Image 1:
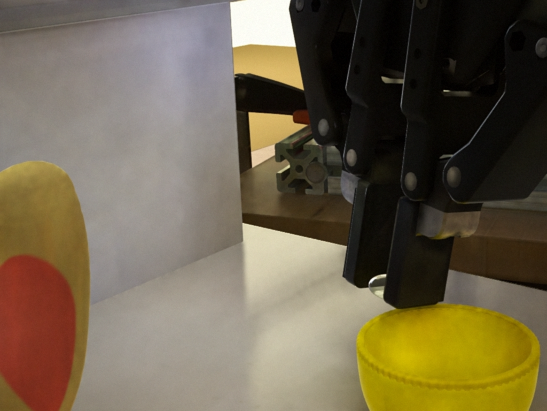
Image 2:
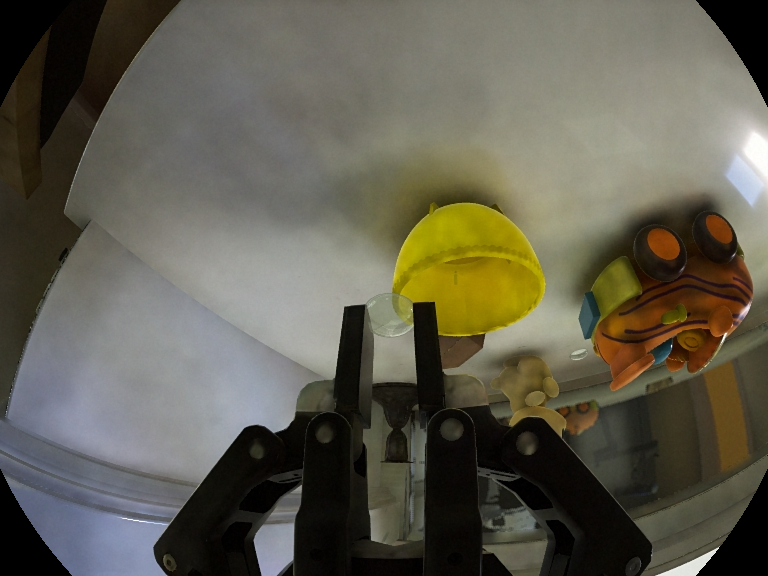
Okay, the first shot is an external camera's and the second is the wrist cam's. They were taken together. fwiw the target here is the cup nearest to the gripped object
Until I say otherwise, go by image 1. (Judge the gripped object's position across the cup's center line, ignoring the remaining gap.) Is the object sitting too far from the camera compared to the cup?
Yes
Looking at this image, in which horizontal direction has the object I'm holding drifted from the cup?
To the left.
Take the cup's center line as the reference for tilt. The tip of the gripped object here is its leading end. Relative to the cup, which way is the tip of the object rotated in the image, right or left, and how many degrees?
Left, 14 degrees
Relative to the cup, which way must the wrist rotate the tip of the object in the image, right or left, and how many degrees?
Right, 14 degrees
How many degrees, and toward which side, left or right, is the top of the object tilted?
14 degrees, right
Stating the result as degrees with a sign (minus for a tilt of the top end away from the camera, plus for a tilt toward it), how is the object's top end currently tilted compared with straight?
-8°
